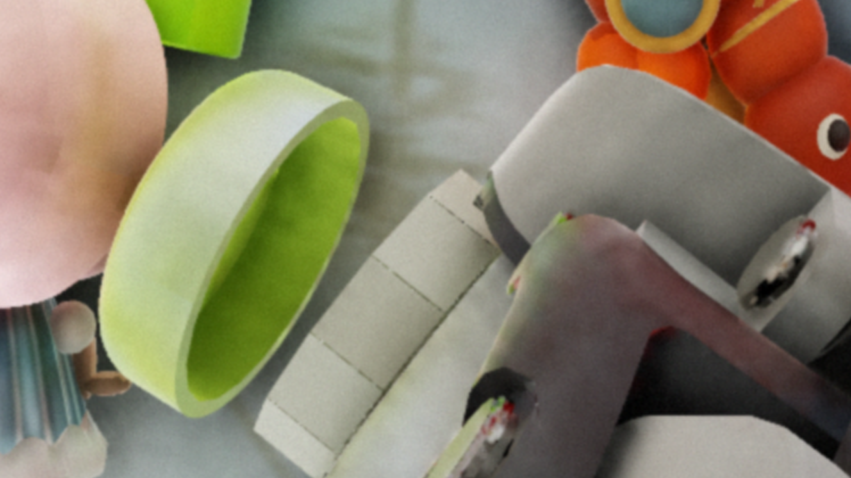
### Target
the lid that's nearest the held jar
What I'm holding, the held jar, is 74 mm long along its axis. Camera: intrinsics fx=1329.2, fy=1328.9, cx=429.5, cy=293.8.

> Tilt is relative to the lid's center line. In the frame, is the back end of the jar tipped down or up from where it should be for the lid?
down

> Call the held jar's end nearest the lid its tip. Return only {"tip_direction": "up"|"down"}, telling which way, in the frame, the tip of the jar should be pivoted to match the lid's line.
{"tip_direction": "down"}

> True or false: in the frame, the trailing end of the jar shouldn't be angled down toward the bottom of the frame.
True

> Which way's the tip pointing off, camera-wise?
Toward the camera.

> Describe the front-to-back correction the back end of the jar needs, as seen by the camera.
Leaning toward the camera

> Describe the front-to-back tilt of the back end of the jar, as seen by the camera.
Leaning away from the camera

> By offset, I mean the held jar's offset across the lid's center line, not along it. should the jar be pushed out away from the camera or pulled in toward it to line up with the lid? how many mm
pushed out away from the camera, 10.7 mm
